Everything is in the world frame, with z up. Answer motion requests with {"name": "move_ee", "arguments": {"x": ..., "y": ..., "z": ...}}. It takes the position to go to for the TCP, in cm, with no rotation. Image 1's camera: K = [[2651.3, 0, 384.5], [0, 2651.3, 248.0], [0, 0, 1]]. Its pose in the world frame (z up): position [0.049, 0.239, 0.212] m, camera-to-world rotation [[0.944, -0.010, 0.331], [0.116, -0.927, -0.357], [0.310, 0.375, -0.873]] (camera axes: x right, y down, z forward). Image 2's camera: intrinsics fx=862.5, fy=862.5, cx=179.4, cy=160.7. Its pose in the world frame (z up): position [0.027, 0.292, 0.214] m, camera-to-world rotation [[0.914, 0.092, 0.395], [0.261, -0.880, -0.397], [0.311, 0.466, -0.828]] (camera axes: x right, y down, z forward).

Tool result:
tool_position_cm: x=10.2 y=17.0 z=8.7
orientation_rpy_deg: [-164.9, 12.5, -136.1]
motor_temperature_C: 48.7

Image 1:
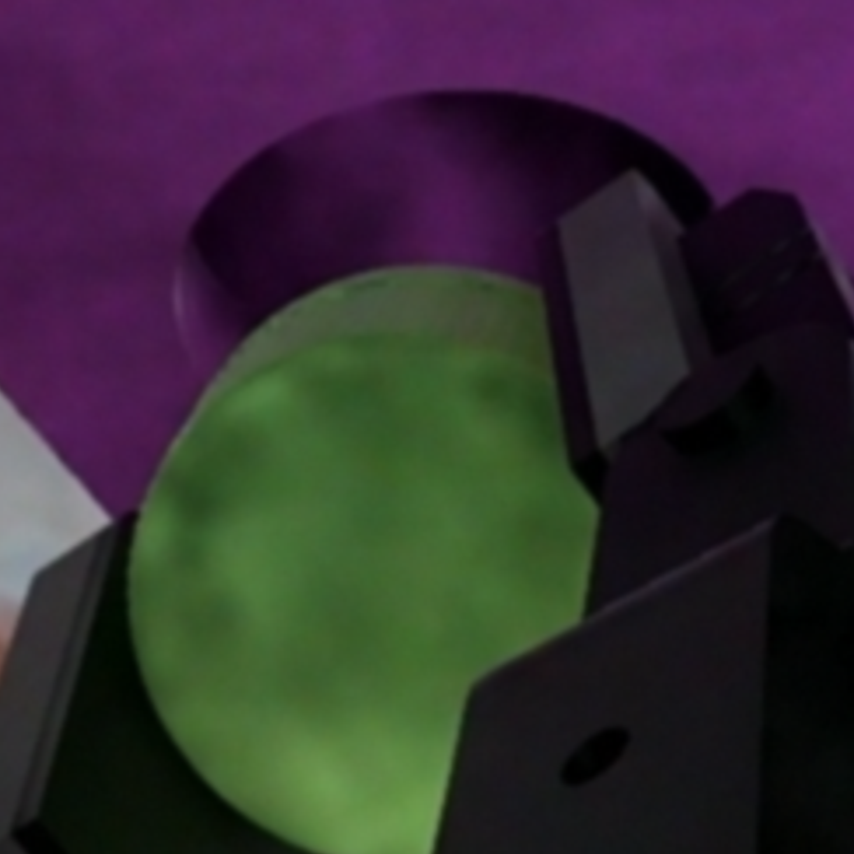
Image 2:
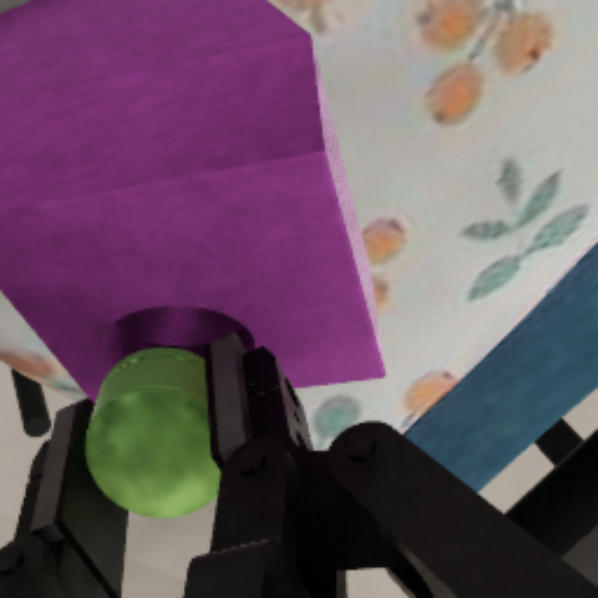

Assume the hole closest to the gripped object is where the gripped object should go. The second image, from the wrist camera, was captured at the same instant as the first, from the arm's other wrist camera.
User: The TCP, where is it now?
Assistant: x=10.2 y=17.0 z=8.7
